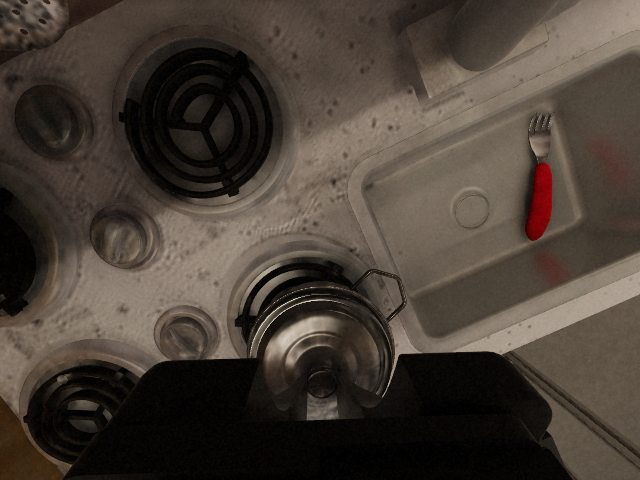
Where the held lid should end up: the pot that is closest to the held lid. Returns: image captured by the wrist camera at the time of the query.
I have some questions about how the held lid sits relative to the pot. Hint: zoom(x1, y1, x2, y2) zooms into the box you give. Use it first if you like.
zoom(240, 220, 500, 480)
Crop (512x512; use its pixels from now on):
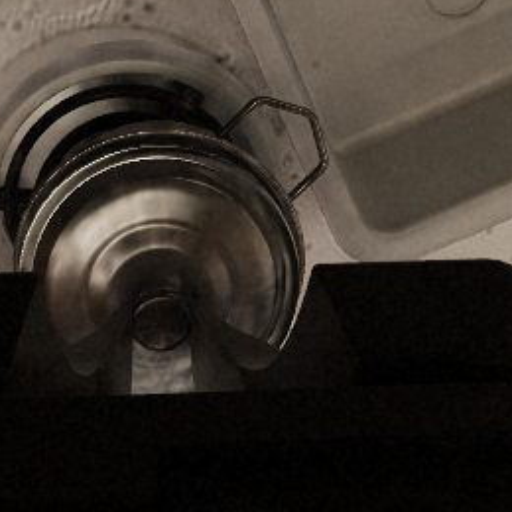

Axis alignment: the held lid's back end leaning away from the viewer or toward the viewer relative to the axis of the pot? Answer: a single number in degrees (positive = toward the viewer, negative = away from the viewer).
+5

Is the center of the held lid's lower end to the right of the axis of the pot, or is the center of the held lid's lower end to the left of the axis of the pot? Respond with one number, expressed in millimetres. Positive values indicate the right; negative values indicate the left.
-0.4

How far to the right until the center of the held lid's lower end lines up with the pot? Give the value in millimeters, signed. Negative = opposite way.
+0.4

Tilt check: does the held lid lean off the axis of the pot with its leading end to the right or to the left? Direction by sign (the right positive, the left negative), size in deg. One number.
0

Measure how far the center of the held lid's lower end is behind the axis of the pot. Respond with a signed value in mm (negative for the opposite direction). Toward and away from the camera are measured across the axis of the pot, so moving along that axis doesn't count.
-0.8

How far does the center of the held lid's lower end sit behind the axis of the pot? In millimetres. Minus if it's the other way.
-0.8
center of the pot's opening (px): (160, 268)
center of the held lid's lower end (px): (159, 280)
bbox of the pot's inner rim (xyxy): [18, 134, 299, 389]
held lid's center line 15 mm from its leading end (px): (160, 310)
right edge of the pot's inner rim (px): (300, 261)
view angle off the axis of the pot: 35°
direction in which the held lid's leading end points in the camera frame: [-0.02, -0.07, 1.00]
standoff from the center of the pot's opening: 7.4 mm
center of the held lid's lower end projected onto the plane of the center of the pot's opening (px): (158, 266)
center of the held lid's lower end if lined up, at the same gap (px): (160, 282)
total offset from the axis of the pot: 0.9 mm
